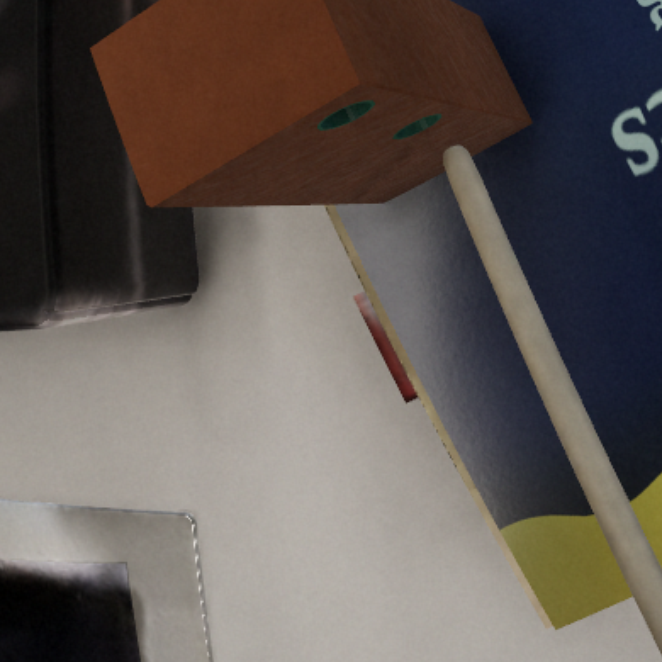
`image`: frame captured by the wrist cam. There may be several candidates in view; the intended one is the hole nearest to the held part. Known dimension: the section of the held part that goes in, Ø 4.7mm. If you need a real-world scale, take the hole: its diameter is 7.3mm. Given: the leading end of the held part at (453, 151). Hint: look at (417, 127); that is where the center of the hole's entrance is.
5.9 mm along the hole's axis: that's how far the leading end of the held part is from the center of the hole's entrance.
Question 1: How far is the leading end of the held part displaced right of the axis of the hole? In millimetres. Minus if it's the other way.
3

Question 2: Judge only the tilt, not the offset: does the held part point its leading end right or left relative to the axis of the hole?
Right

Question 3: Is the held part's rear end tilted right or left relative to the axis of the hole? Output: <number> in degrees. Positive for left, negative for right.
3

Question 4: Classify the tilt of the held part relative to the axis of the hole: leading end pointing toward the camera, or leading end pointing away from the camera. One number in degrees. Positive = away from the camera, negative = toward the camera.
18

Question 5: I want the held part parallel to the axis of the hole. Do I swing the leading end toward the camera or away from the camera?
Toward

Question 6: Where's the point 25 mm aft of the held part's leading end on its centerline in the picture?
(514, 293)

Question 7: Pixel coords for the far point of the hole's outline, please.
(419, 131)

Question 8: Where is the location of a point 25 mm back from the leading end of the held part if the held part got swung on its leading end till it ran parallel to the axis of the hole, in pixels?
(526, 298)
